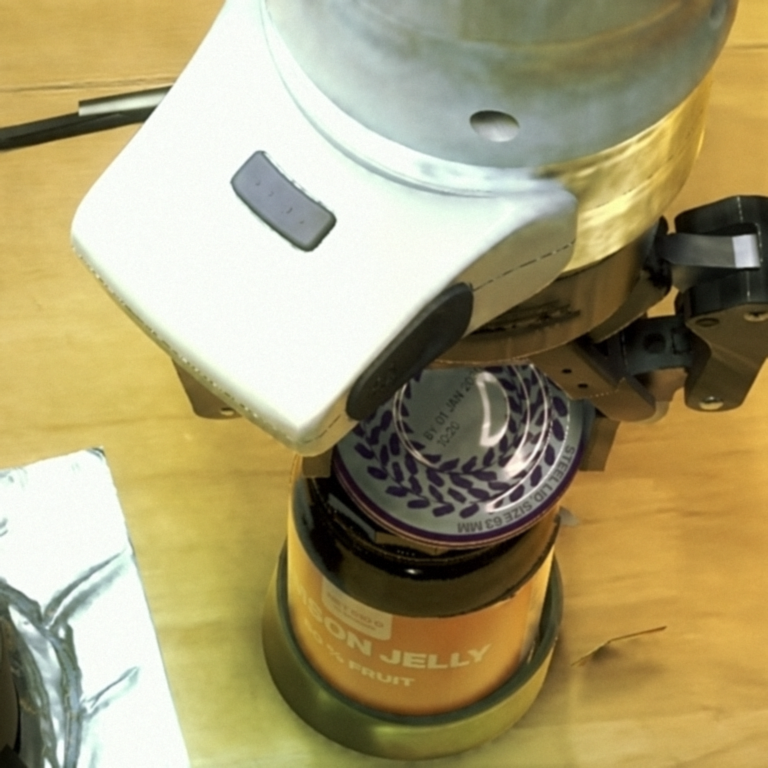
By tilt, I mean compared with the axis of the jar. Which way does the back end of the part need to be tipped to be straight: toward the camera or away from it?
The back end needs to be tipped away from the camera.

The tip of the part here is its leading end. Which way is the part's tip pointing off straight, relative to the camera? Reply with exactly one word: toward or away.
away

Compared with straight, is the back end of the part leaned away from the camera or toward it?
Toward the camera

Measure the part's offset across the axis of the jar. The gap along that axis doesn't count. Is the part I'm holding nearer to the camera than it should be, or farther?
It's nearer than it should be.

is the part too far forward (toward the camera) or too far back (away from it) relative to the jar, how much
too far forward, 1.1 mm

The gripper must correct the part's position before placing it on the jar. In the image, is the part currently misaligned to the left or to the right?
To the right

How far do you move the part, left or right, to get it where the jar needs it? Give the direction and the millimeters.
5.8 mm left

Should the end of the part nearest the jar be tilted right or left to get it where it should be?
right

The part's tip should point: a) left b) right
b
